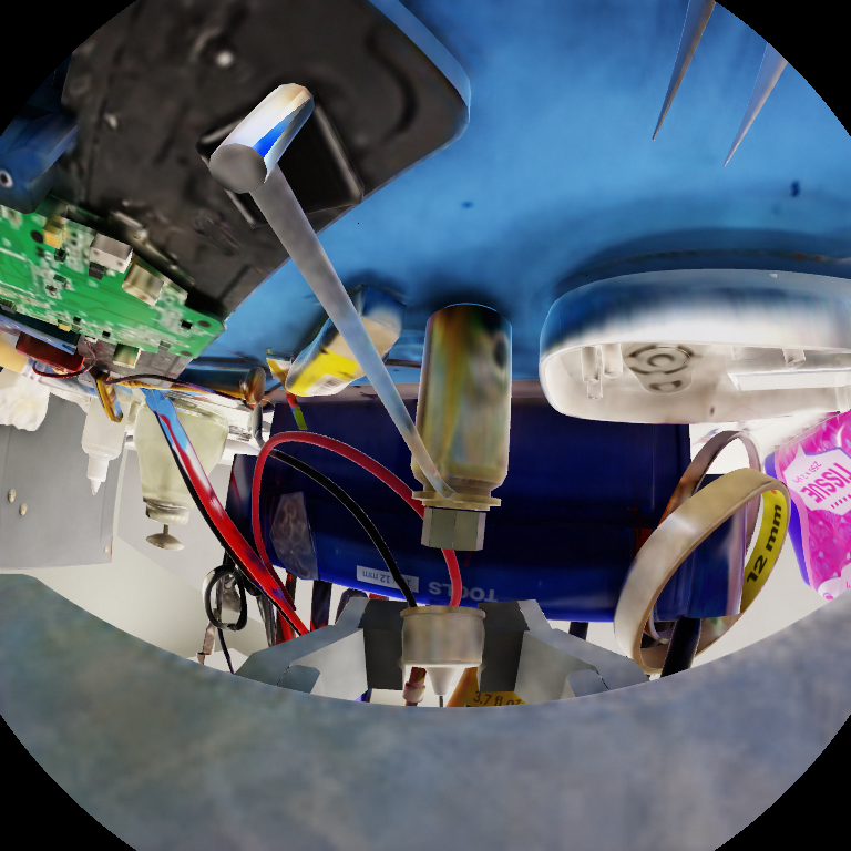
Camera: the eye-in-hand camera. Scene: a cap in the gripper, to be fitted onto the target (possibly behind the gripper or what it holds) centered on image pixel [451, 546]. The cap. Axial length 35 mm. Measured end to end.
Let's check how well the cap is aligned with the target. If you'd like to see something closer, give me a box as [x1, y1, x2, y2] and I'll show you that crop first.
[350, 490, 590, 730]
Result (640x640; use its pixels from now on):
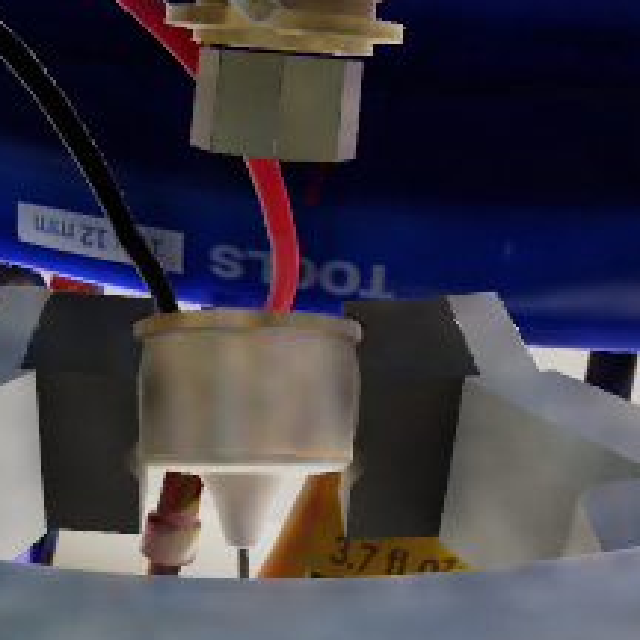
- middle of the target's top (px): (272, 151)
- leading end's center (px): (248, 332)
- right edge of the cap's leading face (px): (361, 331)
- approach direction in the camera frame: [0.10, -0.97, 0.24]
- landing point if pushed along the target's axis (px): (267, 149)
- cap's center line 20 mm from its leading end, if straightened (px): (224, 526)

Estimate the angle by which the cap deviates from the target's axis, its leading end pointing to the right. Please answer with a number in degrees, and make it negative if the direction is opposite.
-5.0

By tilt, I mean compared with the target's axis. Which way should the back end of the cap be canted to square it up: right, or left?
It should be canted left.

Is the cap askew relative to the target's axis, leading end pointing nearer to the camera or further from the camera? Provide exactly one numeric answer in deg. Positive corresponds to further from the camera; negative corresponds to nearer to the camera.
+27.7

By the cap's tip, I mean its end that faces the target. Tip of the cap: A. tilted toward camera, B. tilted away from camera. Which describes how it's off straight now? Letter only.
B

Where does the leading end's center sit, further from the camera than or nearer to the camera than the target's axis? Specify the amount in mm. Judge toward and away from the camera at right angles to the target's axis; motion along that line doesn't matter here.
Can't tell exactly from this view: probably between 8.0 mm nearer and 4.0 mm further. I'd look again from closer, or from another side.
